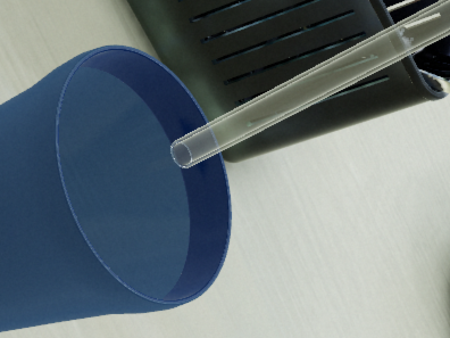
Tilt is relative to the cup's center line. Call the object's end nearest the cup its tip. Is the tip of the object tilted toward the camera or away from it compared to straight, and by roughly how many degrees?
Away from the camera, 5°
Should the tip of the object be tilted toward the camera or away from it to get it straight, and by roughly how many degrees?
Toward the camera, 5°
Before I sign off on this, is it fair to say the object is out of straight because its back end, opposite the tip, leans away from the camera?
No
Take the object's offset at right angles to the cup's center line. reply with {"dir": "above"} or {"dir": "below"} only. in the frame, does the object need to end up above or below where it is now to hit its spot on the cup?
{"dir": "below"}
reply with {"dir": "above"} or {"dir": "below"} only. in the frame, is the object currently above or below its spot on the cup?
{"dir": "above"}
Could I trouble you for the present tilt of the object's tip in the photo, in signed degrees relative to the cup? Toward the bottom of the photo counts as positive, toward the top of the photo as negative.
+6°
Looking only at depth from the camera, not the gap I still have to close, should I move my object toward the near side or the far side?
Toward the far side.
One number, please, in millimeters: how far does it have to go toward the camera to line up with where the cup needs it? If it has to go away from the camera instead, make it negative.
-2.9 mm
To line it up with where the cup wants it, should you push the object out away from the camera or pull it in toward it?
Push out
